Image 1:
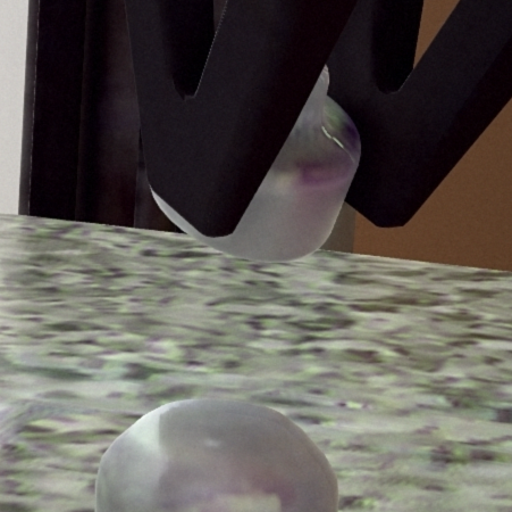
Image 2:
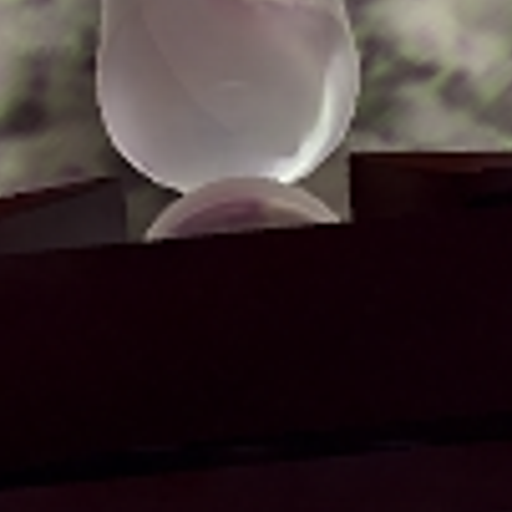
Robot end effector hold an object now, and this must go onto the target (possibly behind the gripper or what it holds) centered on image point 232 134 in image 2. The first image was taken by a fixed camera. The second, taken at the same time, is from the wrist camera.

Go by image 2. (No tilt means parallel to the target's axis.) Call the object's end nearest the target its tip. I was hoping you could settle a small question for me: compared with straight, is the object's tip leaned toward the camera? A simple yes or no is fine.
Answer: No

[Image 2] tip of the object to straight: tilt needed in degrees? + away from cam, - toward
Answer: -29°
